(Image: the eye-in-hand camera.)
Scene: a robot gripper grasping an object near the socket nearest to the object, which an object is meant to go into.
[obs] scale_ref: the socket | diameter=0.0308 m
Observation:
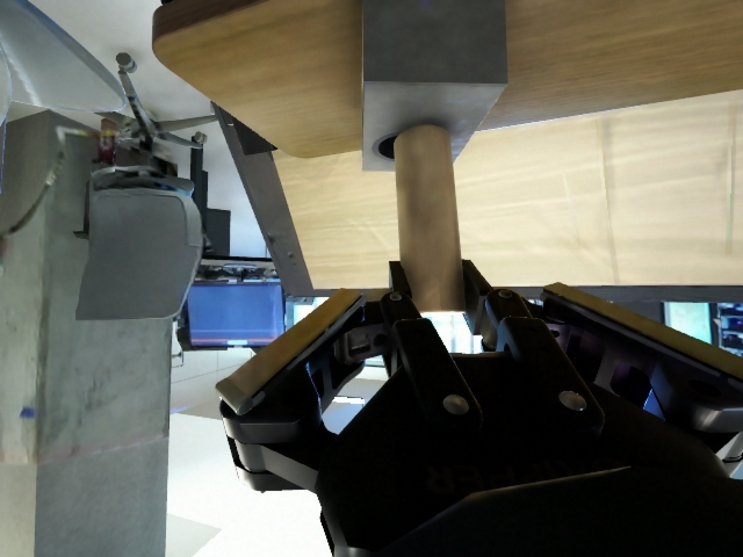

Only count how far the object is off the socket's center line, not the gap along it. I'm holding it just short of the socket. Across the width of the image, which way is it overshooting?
To the right.
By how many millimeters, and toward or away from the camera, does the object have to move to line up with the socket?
12.2 mm away from the camera.
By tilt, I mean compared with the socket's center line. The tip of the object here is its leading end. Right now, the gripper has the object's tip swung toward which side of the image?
Left
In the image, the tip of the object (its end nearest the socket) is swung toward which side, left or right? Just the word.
left
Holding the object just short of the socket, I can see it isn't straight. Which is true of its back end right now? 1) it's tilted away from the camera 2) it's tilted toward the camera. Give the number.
2
